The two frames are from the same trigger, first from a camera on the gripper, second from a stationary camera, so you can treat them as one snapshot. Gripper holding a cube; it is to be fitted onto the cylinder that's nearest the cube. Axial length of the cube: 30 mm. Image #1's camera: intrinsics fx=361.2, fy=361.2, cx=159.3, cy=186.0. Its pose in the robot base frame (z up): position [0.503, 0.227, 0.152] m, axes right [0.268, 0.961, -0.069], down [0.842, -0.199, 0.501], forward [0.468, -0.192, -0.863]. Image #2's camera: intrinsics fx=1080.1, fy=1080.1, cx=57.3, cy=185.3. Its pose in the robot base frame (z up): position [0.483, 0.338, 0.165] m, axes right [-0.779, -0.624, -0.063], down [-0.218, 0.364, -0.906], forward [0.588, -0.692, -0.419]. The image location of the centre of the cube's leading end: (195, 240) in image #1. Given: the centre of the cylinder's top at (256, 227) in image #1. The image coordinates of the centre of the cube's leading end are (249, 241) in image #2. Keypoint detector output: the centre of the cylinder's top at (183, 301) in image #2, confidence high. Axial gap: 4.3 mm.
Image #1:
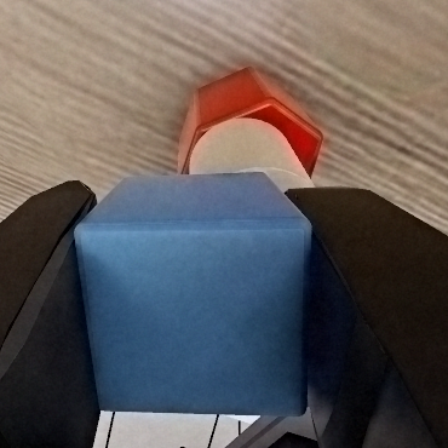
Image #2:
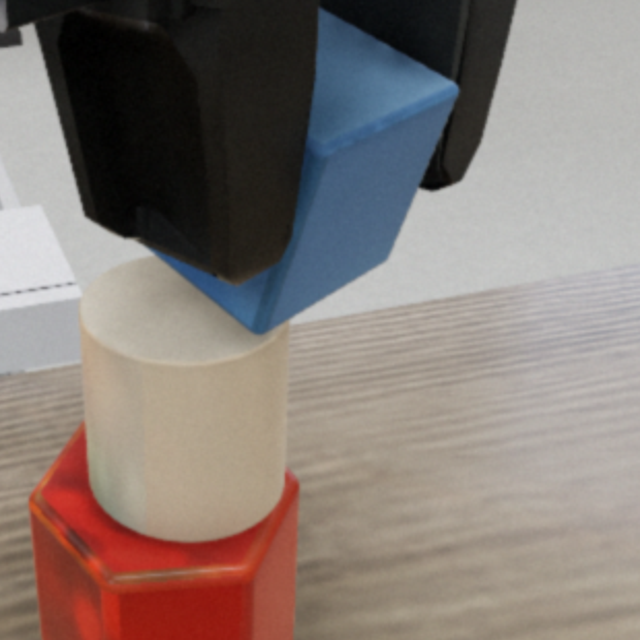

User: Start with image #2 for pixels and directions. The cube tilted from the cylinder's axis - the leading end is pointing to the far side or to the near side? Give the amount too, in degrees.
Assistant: 11° to the far side
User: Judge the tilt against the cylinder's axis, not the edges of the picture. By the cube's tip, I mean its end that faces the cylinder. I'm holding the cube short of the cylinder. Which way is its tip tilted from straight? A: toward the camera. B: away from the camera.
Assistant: B
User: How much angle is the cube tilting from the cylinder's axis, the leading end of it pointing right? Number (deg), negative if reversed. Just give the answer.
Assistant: -13
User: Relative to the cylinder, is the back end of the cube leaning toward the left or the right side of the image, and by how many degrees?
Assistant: Toward the right side, 13 degrees
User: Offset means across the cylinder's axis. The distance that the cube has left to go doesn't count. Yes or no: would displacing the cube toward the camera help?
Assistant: Yes
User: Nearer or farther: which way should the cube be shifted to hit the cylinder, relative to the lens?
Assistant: Nearer
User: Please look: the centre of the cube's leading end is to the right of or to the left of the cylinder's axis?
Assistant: Right
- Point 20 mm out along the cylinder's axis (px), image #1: (276, 299)
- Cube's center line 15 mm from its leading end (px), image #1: (194, 273)
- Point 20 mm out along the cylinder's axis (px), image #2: (180, 168)
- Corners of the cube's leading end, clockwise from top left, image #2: (107, 220), (242, 159), (390, 261), (258, 343)
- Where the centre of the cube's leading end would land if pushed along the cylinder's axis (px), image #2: (249, 267)
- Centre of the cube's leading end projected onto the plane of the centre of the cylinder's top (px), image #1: (194, 227)
